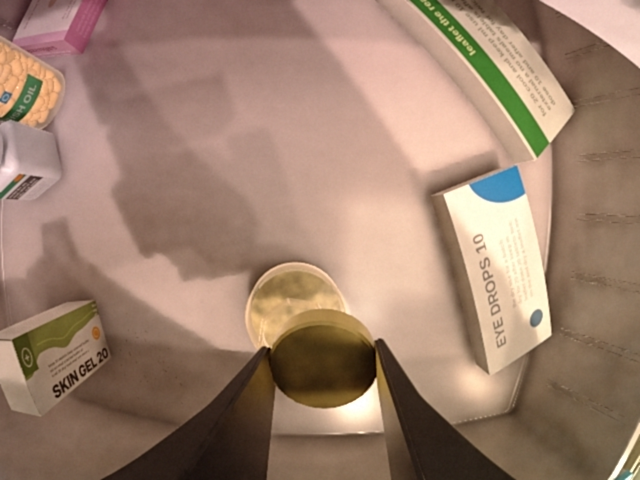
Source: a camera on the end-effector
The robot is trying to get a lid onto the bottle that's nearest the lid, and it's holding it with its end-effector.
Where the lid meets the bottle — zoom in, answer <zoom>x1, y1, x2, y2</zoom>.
<zoom>200, 240, 410, 450</zoom>
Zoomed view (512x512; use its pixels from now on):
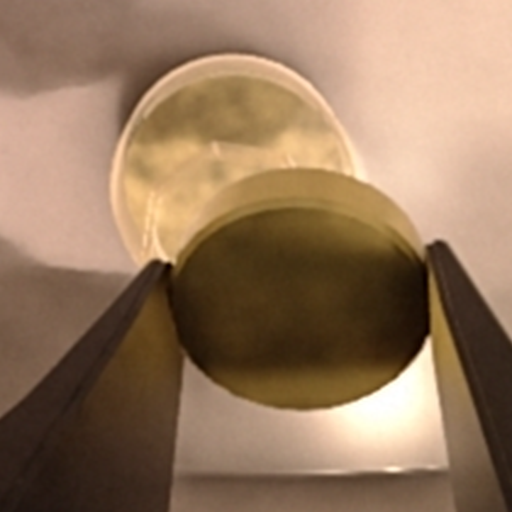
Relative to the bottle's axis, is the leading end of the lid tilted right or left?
right
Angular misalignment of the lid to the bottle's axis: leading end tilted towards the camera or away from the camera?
towards
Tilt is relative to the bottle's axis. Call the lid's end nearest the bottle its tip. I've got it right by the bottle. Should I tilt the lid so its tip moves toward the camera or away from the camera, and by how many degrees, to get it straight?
Tip away from the camera, 7.0°
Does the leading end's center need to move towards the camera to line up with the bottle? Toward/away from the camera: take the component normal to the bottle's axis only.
yes
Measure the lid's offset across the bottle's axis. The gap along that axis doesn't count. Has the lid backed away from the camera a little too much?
Yes
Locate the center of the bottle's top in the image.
(236, 241)
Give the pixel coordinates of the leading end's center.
(302, 279)
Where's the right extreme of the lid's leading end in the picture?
(428, 269)
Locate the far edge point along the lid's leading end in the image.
(315, 373)
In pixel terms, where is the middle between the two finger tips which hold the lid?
(292, 265)
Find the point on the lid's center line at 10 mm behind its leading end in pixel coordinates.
(299, 318)
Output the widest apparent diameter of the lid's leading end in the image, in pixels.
250
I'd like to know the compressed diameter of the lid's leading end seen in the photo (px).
205
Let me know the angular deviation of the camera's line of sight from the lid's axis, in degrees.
33.1
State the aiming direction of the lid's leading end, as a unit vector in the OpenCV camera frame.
[0.05, -0.21, 0.98]
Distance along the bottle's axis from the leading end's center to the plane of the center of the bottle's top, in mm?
12.0 mm
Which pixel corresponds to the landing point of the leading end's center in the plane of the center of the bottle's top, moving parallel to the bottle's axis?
(295, 248)
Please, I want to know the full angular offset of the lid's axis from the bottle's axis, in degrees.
11.0
